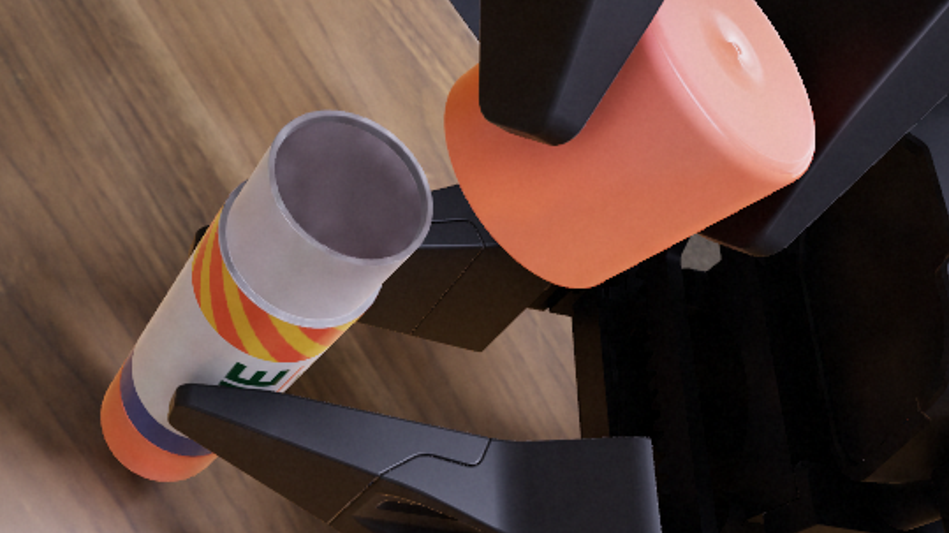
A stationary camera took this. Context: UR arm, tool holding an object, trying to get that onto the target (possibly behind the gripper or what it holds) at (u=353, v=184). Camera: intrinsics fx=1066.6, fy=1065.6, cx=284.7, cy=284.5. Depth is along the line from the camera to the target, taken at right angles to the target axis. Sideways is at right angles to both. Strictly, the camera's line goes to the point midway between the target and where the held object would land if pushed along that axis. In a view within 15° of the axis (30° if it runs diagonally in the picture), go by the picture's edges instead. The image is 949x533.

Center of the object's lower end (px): (535, 175)
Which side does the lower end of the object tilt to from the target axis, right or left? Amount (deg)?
11° left
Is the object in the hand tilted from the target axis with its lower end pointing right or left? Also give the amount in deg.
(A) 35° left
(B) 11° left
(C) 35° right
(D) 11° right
B
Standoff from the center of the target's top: 28.4 mm
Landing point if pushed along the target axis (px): (416, 288)
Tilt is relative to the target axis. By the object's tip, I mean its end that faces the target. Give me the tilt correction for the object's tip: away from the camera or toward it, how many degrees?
Away from the camera, 9°
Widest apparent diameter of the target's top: 181 px
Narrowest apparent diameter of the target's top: 136 px
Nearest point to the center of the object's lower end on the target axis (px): (455, 55)
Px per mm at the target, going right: 7.4
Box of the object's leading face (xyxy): [443, 68, 619, 289]
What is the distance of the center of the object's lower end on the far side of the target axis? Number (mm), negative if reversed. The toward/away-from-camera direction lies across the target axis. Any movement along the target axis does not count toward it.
-6.0
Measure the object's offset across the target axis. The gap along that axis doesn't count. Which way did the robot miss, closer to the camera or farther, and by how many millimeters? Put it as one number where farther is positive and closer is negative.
-6.0 mm
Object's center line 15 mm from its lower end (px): (647, 104)
